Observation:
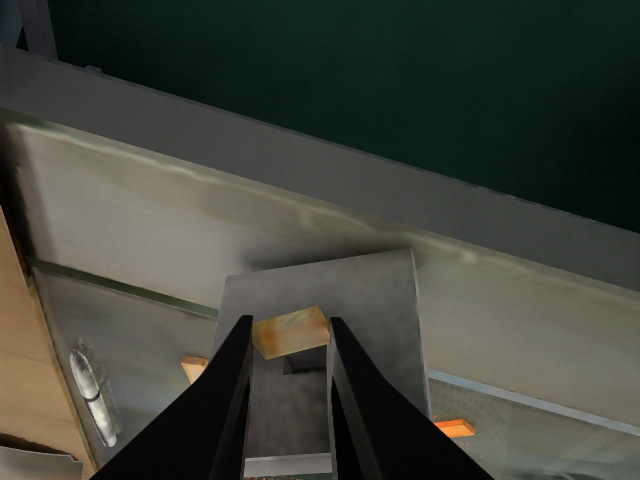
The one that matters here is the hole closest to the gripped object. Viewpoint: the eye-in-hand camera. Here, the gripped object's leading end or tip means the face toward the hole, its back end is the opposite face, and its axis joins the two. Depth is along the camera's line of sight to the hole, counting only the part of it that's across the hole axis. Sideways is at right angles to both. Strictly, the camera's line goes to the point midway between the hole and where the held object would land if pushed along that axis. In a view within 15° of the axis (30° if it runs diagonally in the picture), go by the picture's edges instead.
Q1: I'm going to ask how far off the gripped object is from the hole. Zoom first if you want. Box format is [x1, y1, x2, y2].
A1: [250, 290, 400, 440]
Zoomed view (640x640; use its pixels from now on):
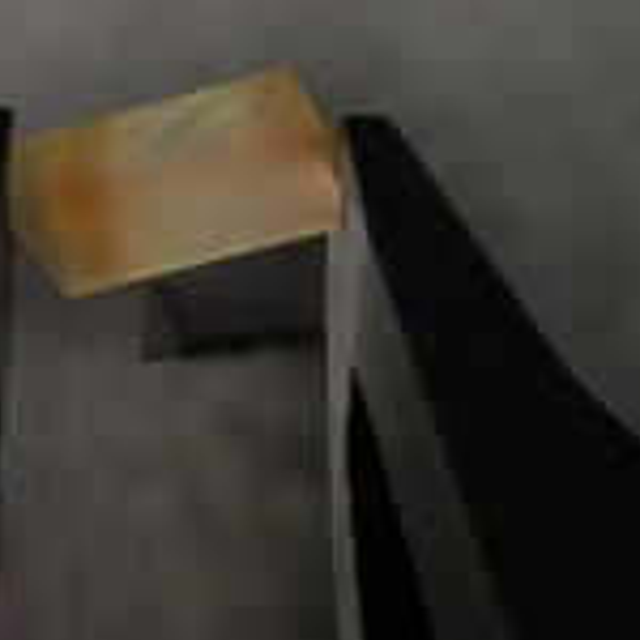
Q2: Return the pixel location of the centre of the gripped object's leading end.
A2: (211, 237)
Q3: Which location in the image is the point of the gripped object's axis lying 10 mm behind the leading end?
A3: (150, 151)
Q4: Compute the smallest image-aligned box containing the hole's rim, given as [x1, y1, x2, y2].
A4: [139, 249, 463, 363]
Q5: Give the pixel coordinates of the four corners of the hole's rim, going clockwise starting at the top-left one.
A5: (147, 284), (462, 249), (463, 330), (139, 363)
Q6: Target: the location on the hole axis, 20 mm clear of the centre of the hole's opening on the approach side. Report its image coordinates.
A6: (210, 135)
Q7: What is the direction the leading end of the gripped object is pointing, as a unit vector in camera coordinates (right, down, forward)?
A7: [0.33, 0.64, 0.69]
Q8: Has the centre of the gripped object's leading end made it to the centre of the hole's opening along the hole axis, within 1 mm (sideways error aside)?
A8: no
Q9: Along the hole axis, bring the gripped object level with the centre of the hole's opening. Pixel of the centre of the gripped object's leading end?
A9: (266, 335)
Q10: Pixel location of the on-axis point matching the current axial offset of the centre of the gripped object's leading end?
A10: (248, 207)
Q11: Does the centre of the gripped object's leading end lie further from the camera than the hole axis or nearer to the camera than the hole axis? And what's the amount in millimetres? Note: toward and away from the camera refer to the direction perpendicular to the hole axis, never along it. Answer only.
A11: nearer, 1 mm
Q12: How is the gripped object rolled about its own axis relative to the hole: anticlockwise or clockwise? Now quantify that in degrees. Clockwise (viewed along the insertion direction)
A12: anticlockwise, 6 degrees
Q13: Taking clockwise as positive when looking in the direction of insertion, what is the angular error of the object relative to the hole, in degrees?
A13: -6°
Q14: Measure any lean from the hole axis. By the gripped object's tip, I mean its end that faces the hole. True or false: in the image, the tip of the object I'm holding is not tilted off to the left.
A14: True
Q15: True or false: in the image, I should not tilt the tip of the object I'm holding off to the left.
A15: False
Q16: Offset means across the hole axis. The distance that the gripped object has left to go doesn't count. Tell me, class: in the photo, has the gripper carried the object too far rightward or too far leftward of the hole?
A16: It has carried it too far leftward.
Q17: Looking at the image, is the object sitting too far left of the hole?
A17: Yes
